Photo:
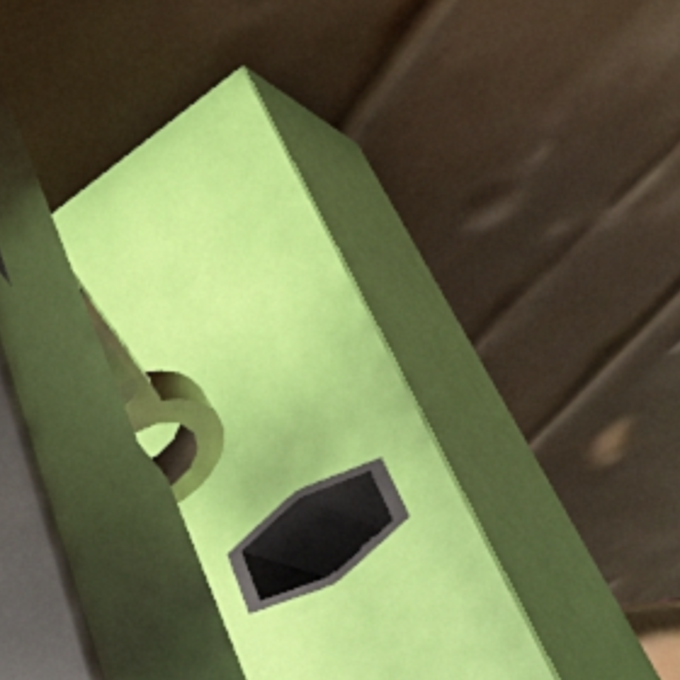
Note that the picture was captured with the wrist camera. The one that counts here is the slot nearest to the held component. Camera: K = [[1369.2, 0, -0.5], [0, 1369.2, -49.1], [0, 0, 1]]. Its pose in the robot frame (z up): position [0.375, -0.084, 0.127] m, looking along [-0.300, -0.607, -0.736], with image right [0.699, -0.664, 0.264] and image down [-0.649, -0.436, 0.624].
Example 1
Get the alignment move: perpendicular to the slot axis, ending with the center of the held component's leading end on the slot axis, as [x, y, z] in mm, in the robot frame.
[5.3, 0.0, 5.9]
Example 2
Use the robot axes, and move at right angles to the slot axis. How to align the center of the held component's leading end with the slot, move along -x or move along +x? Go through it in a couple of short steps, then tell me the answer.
Move toward the bottom of the picture ≈ 0.5 mm, along [-0.70, 0.00, 0.71]
Move to the far side ≈ -7.9 mm, along [-0.71, 0.00, -0.70]
x: 0.5 × -0.7 + -7.9 × -0.71 = 5.3 mm
Answer: +x
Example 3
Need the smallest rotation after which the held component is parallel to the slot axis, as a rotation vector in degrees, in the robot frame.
[11, 0, 18]
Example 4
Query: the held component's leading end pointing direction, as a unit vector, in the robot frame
[-0.30, -0.94, 0.18]
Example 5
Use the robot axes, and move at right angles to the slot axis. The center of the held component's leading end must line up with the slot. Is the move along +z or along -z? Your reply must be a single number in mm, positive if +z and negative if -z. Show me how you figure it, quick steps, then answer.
Move toward the bottom of the picture ≈ 0.5 mm, along [-0.70, 0.00, 0.71]
Move to the far side ≈ -7.9 mm, along [-0.71, 0.00, -0.70]
z: 0.5 × 0.71 + -7.9 × -0.7 = 5.9 mm
Answer: 5.9
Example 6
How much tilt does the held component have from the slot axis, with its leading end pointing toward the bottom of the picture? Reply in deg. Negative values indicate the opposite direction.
20
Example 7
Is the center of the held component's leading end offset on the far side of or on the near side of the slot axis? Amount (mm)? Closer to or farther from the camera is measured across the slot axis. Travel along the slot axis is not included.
7.9 mm to the far side
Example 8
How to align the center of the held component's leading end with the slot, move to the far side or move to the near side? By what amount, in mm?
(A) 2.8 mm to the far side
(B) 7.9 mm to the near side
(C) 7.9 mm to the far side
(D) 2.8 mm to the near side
B
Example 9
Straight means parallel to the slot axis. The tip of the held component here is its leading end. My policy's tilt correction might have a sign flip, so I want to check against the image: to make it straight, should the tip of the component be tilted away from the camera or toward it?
The tip should be tilted toward the camera.
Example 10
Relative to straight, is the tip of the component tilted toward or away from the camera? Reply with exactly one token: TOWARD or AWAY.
AWAY
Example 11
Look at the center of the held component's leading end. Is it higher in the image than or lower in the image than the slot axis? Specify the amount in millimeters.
0.5 mm higher
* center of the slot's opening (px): (314, 536)
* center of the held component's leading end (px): (175, 484)
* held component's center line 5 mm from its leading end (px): (157, 461)
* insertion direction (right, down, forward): [0.66, 0.44, 0.61]
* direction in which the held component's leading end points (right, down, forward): [0.46, 0.72, 0.53]
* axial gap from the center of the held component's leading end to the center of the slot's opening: 17.0 mm
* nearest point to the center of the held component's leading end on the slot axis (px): (231, 508)
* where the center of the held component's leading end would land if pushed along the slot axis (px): (259, 513)
